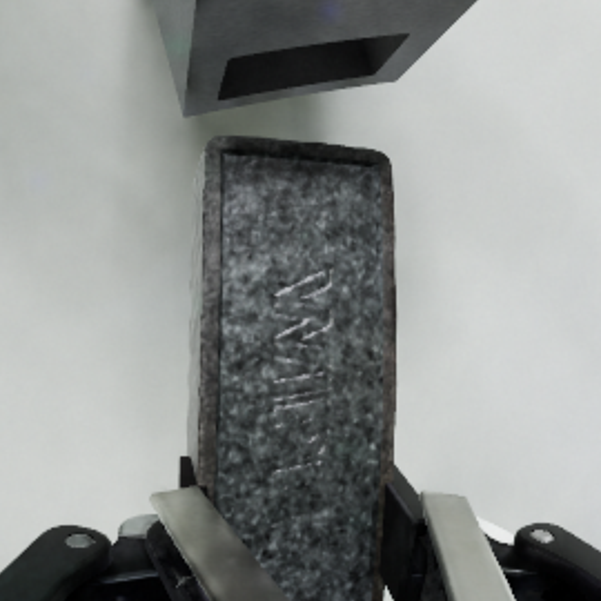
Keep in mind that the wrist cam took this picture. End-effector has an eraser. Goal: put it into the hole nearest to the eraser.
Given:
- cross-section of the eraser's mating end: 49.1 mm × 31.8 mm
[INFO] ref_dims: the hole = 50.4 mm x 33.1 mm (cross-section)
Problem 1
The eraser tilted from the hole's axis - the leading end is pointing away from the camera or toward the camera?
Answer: Away

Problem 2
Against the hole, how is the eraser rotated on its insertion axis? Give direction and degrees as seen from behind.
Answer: Clockwise 3°

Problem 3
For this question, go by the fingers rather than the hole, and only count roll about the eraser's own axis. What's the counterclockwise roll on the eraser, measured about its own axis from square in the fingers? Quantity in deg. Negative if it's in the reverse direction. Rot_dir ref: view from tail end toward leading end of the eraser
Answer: -3

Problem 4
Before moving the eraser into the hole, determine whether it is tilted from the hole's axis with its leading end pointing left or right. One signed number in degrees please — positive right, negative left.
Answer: +12

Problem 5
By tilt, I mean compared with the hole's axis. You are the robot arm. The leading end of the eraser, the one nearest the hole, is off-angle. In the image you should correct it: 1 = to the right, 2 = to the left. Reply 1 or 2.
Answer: 2
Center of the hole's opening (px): (309, 66)
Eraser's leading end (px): (287, 159)
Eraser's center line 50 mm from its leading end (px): (287, 344)
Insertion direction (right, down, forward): [-0.23, -0.97, -0.07]
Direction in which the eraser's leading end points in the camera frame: [0.02, -1.00, 0.04]
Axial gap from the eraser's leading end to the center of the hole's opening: 24.6 mm
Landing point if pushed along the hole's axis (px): (264, 77)
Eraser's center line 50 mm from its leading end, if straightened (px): (330, 339)
